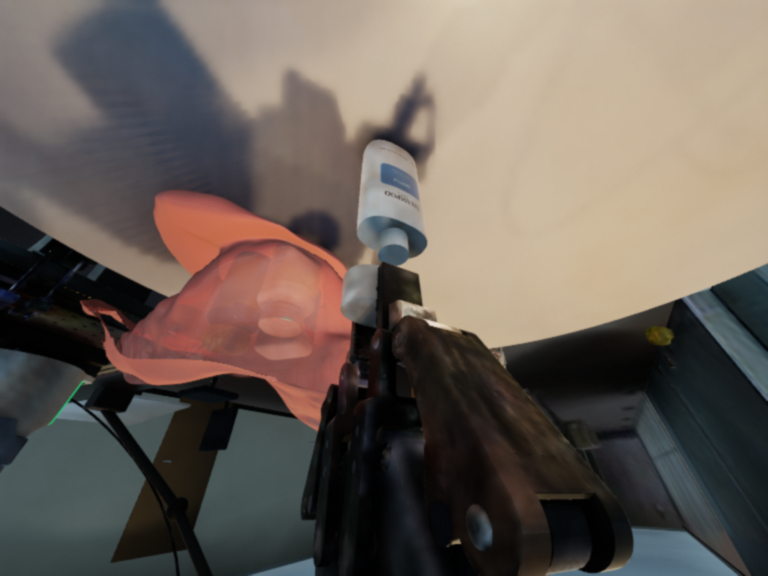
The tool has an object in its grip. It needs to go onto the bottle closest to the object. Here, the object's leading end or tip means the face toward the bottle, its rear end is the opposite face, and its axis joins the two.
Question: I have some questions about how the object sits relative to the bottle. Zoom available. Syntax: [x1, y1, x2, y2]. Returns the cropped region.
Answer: [330, 220, 450, 340]
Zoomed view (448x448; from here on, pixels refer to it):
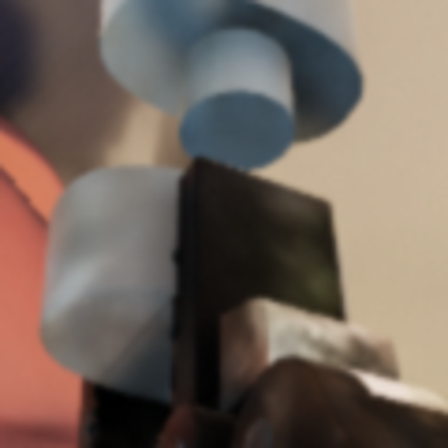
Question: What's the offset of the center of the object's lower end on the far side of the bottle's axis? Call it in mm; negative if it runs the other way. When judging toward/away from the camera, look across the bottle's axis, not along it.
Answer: 5.6
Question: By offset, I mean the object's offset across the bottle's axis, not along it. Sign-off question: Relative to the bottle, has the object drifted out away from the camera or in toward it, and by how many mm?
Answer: Out away from the camera, 5.6 mm
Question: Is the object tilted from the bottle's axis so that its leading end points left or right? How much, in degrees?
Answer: 0°
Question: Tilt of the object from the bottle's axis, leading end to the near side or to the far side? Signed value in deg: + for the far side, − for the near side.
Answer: 0
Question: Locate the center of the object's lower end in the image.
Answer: (200, 243)
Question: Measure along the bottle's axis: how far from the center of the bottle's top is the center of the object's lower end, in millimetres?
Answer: 17.1 mm
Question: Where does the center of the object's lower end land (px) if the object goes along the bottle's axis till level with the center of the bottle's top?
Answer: (199, 159)
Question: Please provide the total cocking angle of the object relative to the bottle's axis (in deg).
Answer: 1
